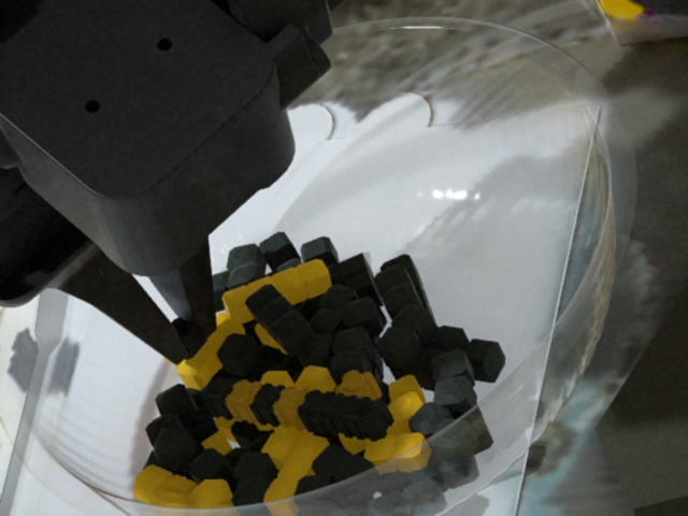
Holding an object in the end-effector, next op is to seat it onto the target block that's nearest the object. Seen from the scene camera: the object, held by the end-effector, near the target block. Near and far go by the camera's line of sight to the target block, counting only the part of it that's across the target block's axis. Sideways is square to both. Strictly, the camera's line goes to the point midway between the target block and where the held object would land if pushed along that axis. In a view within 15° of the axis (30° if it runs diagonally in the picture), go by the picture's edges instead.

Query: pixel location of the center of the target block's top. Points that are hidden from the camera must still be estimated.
(205, 341)
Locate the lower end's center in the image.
(189, 346)
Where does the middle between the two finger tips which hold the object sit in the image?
(188, 338)
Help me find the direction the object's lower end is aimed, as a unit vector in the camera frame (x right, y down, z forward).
[0.45, 0.72, 0.53]
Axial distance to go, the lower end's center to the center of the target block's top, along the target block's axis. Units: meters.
0.0033 m
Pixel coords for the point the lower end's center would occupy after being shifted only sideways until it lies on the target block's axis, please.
(200, 333)
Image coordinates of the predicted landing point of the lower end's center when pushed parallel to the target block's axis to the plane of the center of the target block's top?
(195, 355)
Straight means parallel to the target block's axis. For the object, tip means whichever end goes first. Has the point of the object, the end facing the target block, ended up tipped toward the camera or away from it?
Toward the camera
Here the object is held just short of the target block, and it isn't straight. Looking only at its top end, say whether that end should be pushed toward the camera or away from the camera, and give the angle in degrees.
Toward the camera, 8.1°
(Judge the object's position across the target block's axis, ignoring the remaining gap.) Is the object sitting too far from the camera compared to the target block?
No
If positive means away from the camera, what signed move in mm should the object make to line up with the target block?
+2.4 mm
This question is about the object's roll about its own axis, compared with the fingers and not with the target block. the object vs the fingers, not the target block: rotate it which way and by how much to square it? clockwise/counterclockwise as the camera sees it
clockwise, 12.5°
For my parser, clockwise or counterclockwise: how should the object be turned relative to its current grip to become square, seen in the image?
clockwise
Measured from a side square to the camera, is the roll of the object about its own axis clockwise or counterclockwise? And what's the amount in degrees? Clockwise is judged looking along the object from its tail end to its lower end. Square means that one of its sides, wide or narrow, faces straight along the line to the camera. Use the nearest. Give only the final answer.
Counterclockwise, 26.8°
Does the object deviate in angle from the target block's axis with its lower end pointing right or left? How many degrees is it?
Right, 2.1°
